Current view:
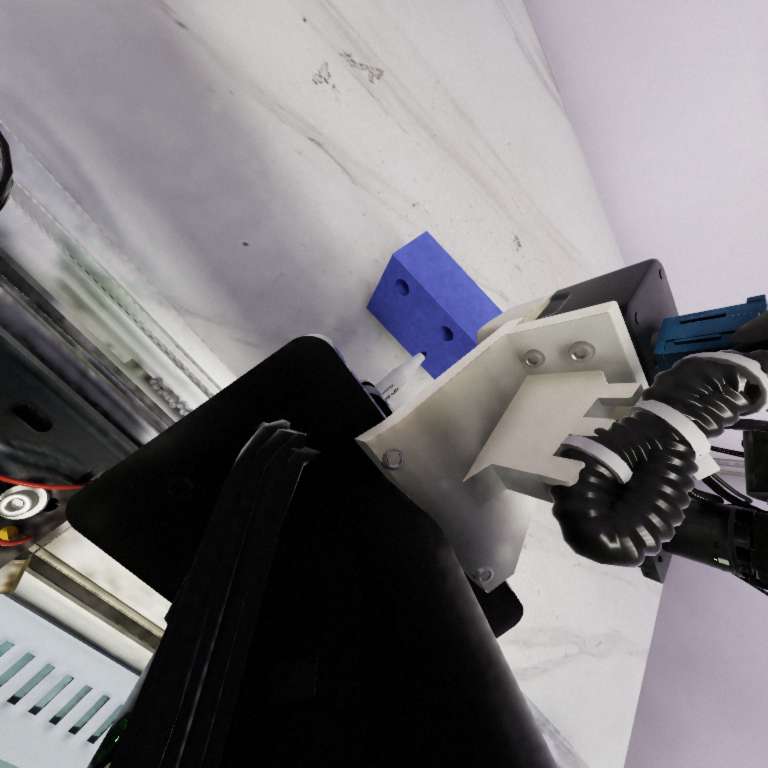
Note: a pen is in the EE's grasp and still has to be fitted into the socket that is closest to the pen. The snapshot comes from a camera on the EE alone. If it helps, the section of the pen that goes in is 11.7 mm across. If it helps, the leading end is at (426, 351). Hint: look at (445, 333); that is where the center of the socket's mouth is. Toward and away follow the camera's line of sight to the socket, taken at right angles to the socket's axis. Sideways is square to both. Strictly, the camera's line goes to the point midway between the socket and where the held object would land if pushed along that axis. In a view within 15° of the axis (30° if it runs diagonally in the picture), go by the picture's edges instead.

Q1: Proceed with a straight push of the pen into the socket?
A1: No. Swing the pen's tail end 3 deg right and 7 deg closer to the camera, pivoting on its leading end. Move the pen 2.1 mm closer to the camera. Then push it straight in.
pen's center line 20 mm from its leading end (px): (406, 369)
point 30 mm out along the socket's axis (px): (420, 358)
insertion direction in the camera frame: [0.65, -0.63, 0.43]
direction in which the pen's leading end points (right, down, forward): [0.71, -0.63, 0.32]
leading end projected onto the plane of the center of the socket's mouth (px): (443, 334)
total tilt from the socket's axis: 7 deg
